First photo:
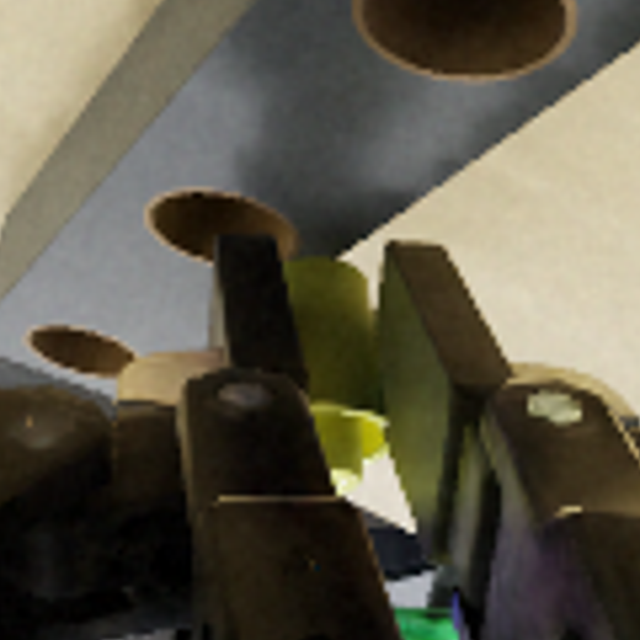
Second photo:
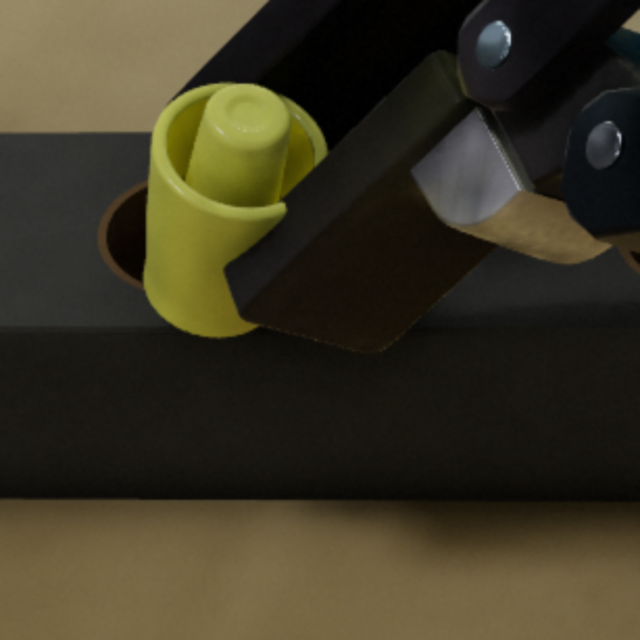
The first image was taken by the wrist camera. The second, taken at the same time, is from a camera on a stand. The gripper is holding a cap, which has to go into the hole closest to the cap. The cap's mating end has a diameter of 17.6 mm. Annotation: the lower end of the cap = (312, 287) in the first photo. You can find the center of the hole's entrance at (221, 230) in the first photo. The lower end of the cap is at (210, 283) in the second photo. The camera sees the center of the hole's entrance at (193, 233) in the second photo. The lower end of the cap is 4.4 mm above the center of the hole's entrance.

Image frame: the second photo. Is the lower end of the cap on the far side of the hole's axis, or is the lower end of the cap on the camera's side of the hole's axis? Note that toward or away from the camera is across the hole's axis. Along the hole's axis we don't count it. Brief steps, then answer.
The second photo: leading end at (210, 283), hole at (193, 233)
The first photo: leading end at (312, 287), hole at (221, 230)
Let g be the gap along the axis, d the offset away from the second photo's camera, and s the offset to the right in the second photo
s ≈ 1.6 mm
In the second photo it looks -5.5 mm out along the axis: 0.75 g + 0.66 d = -5.5
In the first photo it looks 13.4 mm across the axis (right is positive): -0.97 d + 0.24 s = 13.4
Solving: g = 4.5 mm, d = -13.4 mm
So: camera's side
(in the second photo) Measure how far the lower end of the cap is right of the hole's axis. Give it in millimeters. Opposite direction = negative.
1.6
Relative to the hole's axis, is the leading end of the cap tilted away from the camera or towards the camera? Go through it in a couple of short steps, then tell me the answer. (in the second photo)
Leading end at (210, 283)
20 mm back along its center line: (237, 164)
If it were straight, that would be at (203, 140)
The difference has a component of 20.9 px towards the camera
At about 6.18 px/mm, that's 20.9 / 6.18 = 3.4 mm
Its tail end leans asin(3.4 / 20) = 10° that way, so its leading end points away from the camera
So: away
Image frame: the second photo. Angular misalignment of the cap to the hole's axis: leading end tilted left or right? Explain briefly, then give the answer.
Leading end at (210, 283)
20 mm back along its center line: (237, 164)
If it were straight, that would be at (203, 140)
The difference has a component of 32.4 px right
At about 9.58 px/mm, that's 32.4 / 9.58 = 3.4 mm
Its tail end leans asin(3.4 / 20) = 10° that way, so its leading end points left
So: left
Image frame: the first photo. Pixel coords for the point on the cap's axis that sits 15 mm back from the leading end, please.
(319, 388)
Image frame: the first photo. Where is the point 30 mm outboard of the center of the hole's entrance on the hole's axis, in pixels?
(173, 439)
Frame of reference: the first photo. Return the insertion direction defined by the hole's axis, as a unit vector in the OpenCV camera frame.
[0.24, -0.86, 0.46]
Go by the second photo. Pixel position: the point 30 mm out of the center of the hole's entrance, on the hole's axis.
(182, 20)
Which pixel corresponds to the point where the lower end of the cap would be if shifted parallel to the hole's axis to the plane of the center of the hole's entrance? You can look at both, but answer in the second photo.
(212, 313)
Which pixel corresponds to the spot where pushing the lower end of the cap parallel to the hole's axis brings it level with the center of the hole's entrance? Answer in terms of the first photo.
(317, 258)
